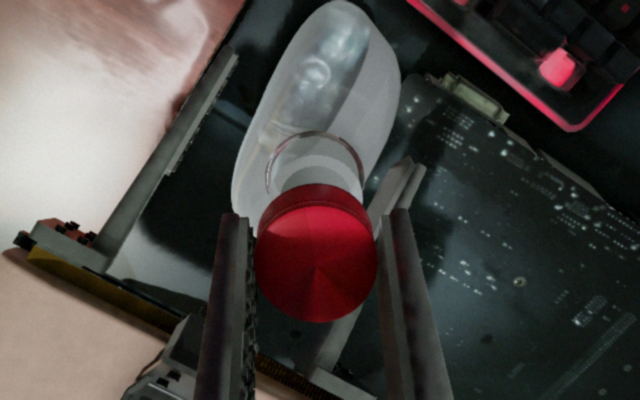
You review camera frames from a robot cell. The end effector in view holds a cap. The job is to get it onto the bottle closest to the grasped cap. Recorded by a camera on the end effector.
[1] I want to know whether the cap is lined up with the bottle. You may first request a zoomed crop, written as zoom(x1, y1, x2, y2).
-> zoom(190, 90, 440, 340)
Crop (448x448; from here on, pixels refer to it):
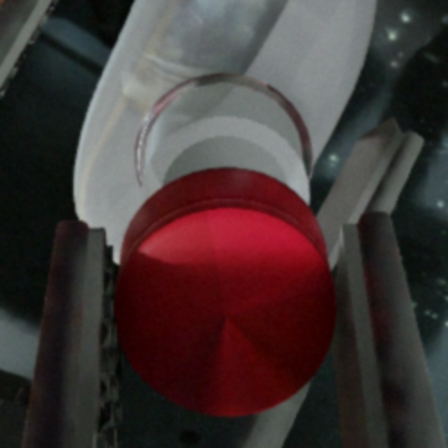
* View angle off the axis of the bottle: 21 degrees
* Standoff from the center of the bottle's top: 0.0068 m
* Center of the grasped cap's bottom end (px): (225,268)
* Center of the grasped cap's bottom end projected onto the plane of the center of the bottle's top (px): (224,249)
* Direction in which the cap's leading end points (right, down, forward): [-0.02, -0.30, 0.95]

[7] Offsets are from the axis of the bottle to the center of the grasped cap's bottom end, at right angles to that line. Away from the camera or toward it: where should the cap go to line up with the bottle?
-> Toward it

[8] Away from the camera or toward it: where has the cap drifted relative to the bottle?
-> Away from it
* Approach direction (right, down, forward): [-0.02, -0.35, 0.94]

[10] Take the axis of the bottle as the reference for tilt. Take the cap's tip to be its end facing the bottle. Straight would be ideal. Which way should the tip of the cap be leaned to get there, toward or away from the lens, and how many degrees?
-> Toward the lens, 3°

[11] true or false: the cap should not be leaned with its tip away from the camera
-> true
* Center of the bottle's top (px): (225,197)
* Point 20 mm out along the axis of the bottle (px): (227,250)
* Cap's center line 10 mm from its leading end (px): (226,293)
